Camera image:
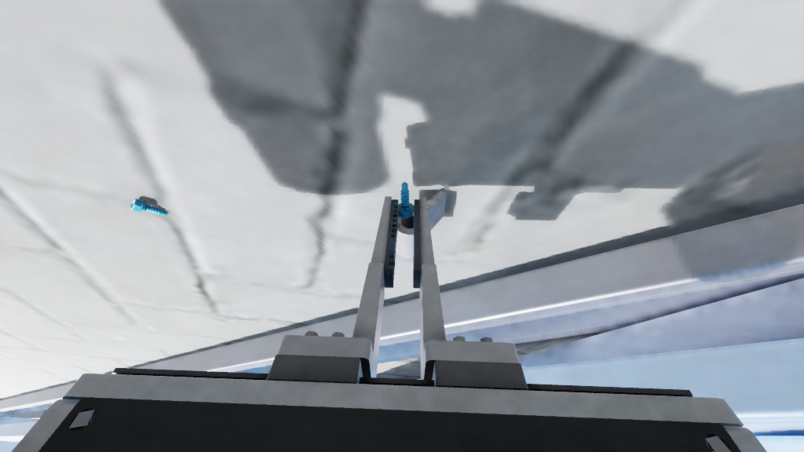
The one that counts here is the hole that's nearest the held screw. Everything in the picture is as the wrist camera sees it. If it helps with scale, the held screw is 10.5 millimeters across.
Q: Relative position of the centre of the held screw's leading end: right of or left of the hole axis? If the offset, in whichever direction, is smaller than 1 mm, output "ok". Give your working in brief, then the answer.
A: Leading end at (405, 214), hole at (410, 220)
Gap along the axis ≈ 6.3 mm
Pushed straight in, it lands at (405, 221)
Its miss has a component of 5.0 px left
Scale that way ≈ 1.73 px/mm
Offset = 5.0 / 1.73 = 2.9 mm
Answer: Left
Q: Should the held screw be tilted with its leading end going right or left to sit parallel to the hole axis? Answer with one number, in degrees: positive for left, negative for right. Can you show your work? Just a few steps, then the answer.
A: Leading end at (405, 214)
20 mm back along its center line: (404, 183)
If it were straight, that would be at (405, 189)
The difference has a component of 0.4 px left
At about 1.93 px/mm, that's 0.4 / 1.93 = 0.2 mm
Its tail end leans asin(0.2 / 20) = 1° that way, so its leading end points right
Answer: 1
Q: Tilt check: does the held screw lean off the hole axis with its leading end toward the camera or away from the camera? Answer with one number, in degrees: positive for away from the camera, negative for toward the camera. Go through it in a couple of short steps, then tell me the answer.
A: If it were straight, the held screw would be seen about 40° from end-on
It's seen about 57° from end-on
Its tail end leans 57 - 40 = 17° away from the camera, so its leading end points toward the camera
Answer: -17
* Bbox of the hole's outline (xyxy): [400, 213, 420, 228]
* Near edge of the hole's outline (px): (410, 228)
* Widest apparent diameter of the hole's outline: 19 px
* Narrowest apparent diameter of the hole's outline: 15 px
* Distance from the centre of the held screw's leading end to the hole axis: 3.0 mm
